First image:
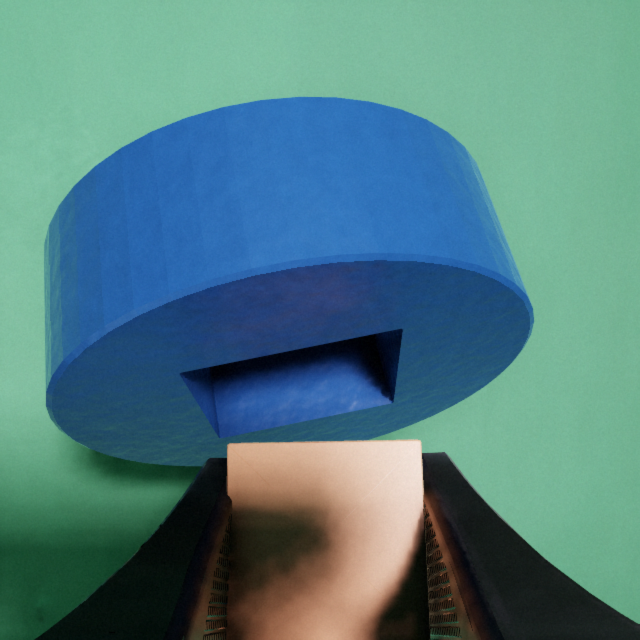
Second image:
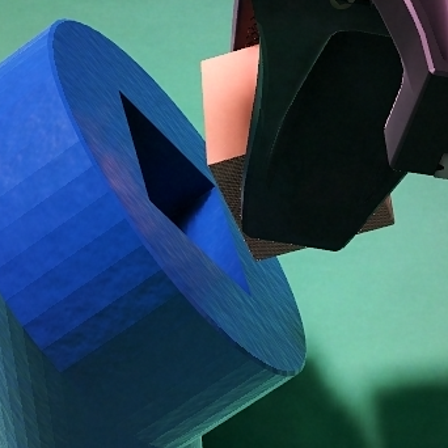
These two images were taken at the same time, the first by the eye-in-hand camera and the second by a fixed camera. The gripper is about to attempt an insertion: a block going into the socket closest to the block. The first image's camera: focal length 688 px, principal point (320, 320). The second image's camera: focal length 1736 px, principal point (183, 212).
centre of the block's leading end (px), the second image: (227, 161)
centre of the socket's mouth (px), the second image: (184, 192)
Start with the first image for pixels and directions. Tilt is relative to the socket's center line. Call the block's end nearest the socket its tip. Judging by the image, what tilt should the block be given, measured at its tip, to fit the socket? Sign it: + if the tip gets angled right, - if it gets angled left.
-10.5°
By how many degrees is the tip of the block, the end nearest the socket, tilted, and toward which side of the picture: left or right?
10.5° to the right
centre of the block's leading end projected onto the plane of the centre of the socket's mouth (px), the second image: (187, 189)
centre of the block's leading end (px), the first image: (326, 443)
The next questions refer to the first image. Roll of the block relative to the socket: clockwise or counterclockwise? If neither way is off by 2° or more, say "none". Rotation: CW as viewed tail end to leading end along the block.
none
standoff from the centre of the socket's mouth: 10.3 mm
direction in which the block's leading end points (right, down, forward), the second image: [-0.94, 0.26, 0.22]
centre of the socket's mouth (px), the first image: (300, 390)
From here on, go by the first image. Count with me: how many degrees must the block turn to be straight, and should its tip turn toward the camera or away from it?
15.3 degrees, away from the camera.
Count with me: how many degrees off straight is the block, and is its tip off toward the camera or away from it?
15.3 degrees, toward the camera.
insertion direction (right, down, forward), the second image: [-0.80, 0.55, 0.26]
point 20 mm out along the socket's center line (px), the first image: (321, 498)
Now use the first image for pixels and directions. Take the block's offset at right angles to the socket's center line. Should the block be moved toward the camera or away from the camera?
toward the camera
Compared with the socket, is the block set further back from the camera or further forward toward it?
Further back
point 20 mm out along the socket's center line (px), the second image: (264, 137)
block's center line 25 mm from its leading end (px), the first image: (329, 592)
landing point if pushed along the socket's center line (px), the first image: (315, 390)
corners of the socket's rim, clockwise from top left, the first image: (178, 373), (403, 328), (393, 403), (219, 438)
